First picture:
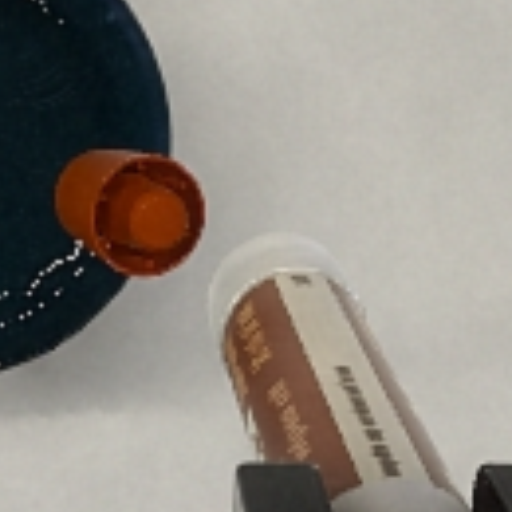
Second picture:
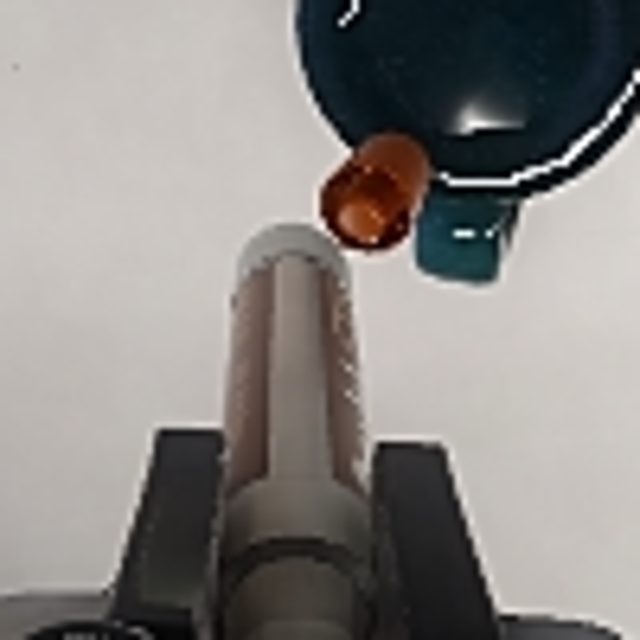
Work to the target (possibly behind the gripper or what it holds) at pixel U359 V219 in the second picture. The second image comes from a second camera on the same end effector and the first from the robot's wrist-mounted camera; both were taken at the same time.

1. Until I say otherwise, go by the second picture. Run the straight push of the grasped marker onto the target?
No. Swing the grasped marker's rear end 16.8 degrees to the left and 5.8 degrees toward the bottom of the picture, pivoting on its leading end. Move the grasped marker 1.5 mm to the right and 5.0 mm toward the bottom of the picture. Then slide it straight on.
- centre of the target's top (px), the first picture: [161, 222]
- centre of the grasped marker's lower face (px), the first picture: [277, 300]
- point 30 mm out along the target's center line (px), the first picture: [243, 253]
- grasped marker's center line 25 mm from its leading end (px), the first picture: [303, 363]
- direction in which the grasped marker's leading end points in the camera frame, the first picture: [-0.02, -0.39, 0.92]
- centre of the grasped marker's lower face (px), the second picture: [292, 276]
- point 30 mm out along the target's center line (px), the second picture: [313, 288]
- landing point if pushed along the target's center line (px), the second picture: [351, 192]
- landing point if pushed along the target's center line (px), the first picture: [172, 255]

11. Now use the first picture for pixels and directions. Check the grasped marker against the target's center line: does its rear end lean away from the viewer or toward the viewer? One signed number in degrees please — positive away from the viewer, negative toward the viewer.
-12.8
